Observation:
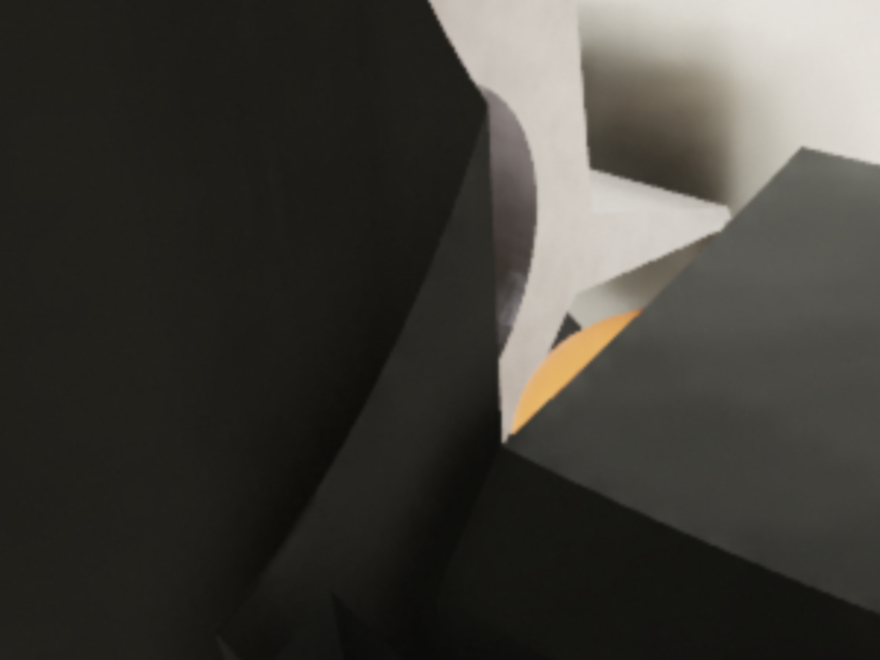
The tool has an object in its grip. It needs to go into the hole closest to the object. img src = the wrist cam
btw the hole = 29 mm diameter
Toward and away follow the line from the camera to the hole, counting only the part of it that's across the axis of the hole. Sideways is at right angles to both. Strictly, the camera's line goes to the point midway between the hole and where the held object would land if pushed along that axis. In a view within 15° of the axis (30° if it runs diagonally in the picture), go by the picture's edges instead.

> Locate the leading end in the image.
[532, 401]
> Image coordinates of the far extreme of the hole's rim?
[510, 334]
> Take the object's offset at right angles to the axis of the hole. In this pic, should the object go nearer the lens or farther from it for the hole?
Nearer
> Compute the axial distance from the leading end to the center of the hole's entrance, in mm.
4.7 mm
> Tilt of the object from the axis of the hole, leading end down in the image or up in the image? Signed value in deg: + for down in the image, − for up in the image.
0
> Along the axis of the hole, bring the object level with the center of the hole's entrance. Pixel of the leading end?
[479, 379]
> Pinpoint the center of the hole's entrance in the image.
[418, 292]
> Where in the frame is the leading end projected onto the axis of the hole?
[476, 315]
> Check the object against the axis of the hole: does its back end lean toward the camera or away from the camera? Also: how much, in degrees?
away, 1°
